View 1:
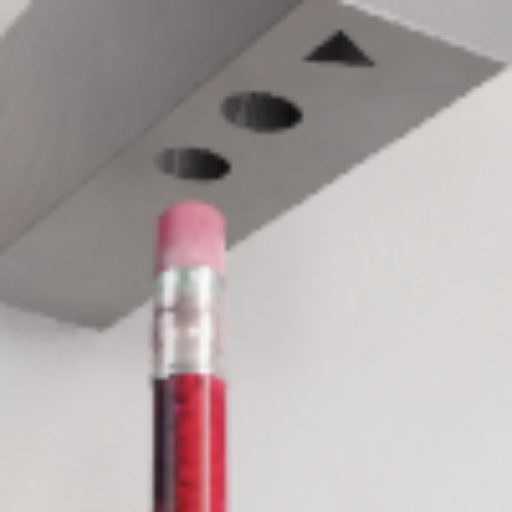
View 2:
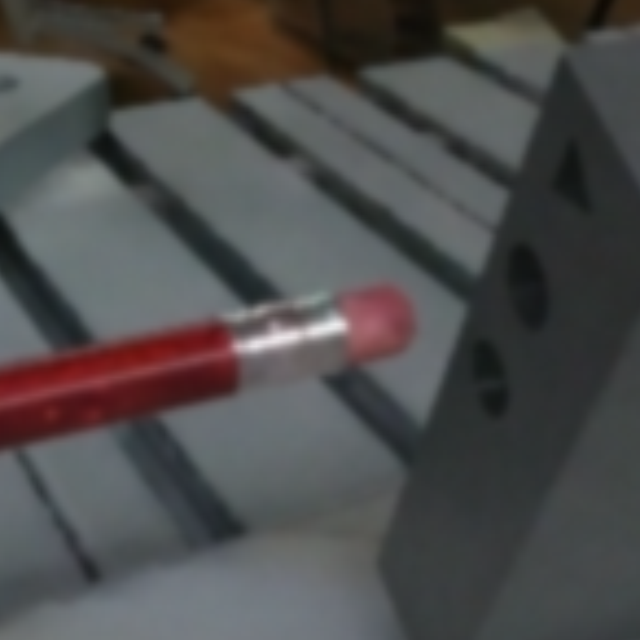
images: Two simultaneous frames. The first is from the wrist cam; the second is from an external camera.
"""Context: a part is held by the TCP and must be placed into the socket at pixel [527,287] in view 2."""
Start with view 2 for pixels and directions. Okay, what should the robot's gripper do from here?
Swing the part's back end 7° to the far side, pivoting on its leading end. Move the part 7.4 mm to the near side. Then push it straight in.
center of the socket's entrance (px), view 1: (260, 112)
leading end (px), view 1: (190, 214)
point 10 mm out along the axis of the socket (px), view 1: (251, 197)
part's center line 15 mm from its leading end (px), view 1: (190, 346)
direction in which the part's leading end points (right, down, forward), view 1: [-0.01, -0.86, 0.50]
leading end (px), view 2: (401, 316)
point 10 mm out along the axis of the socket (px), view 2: (435, 307)
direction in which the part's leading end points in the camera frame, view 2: [0.84, -0.21, 0.50]
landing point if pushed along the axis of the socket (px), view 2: (496, 296)
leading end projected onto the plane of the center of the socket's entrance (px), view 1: (201, 123)
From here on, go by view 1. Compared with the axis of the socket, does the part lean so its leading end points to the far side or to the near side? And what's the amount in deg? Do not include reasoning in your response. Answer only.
3° to the far side
